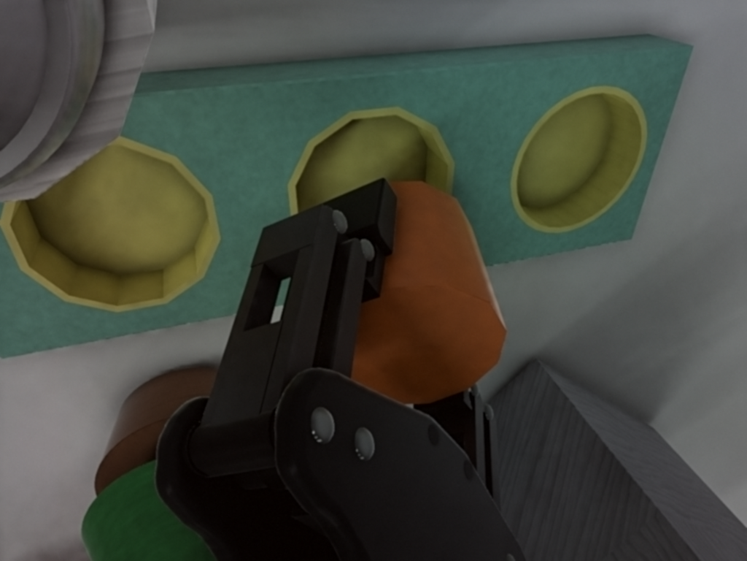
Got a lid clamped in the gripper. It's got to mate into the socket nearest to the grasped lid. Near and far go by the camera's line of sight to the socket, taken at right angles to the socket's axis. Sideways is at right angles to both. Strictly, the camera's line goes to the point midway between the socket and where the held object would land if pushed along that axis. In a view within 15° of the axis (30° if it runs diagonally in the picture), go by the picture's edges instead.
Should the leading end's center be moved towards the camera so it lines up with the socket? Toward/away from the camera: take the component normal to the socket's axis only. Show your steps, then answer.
Leading end at (396, 244), socket at (374, 194)
Gap along the axis ≈ 11.8 mm
Pushed straight in, it lands at (383, 225)
Its miss has a component of 29.7 px away from the camera
Scale that way ≈ 2.84 px/mm
Offset = 29.7 / 2.84 = 10.5 mm
=> Yes
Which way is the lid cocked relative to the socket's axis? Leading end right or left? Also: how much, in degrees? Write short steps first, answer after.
Leading end at (396, 244)
30 mm back along its center line: (408, 321)
If it were straight, that would be at (438, 305)
The difference has a component of 32.9 px left
At about 4.1 px/mm, that's 32.9 / 4.1 = 8.0 mm
Its back end leans asin(8.0 / 30) = 15° that way, so its leading end points right
=> Right, 15°
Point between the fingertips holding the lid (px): (405, 270)
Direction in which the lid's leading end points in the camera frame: [-0.07, -0.68, 0.73]
